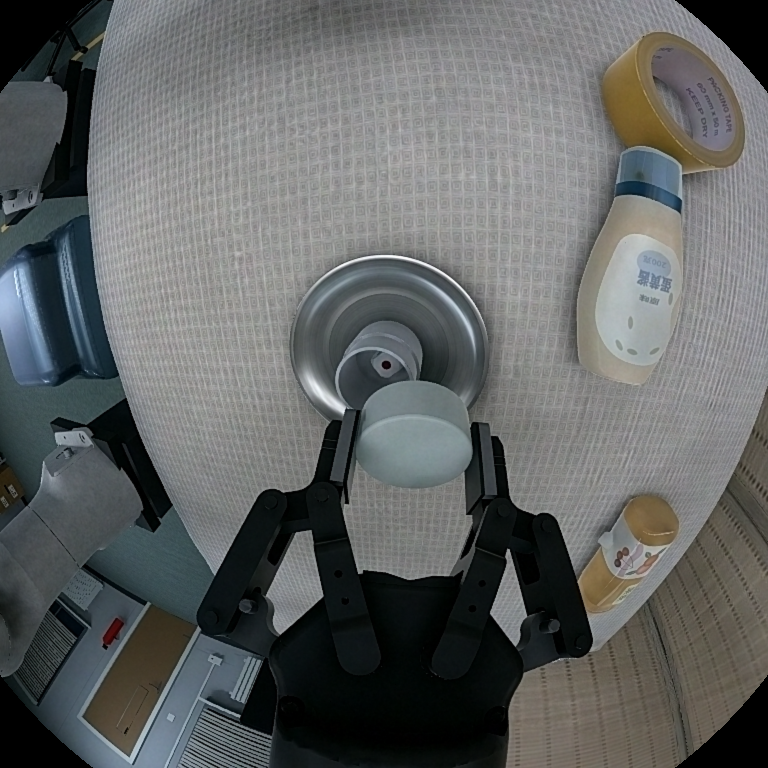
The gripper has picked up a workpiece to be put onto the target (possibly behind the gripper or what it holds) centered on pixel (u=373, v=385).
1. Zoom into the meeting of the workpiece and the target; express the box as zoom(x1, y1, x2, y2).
zoom(320, 250, 610, 540)
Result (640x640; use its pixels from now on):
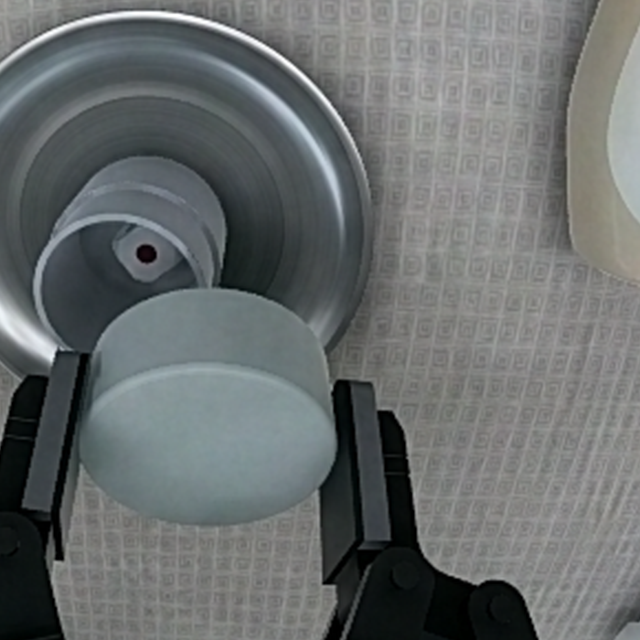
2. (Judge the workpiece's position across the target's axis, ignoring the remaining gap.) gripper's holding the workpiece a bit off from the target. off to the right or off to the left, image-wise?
to the right
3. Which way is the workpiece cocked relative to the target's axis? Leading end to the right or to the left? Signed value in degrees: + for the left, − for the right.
+7.2
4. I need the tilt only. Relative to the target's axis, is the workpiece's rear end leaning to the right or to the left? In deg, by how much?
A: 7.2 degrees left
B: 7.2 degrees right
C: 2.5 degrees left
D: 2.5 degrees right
B
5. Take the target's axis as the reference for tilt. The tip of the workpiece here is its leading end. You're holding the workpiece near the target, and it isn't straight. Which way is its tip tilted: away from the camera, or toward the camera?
toward
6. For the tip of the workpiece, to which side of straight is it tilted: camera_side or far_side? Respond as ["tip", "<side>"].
["tip", "camera_side"]
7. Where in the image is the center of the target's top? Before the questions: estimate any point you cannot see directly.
x=118, y=298
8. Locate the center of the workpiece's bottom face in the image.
x=209, y=378
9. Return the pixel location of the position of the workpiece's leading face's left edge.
x=92, y=356
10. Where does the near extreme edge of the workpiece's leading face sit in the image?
x=245, y=290
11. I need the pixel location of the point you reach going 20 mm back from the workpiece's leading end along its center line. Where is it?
x=206, y=451
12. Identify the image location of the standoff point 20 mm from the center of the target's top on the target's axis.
x=102, y=334
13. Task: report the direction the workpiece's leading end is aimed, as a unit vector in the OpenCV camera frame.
[0.09, -0.64, 0.76]
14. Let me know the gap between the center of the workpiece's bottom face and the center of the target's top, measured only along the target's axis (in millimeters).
28.1 mm
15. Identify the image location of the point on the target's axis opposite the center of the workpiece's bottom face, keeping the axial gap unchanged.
x=95, y=351
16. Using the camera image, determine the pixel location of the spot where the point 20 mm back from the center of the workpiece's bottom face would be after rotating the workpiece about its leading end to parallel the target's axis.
x=201, y=431
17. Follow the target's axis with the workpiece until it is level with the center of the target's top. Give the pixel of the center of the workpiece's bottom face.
x=217, y=321
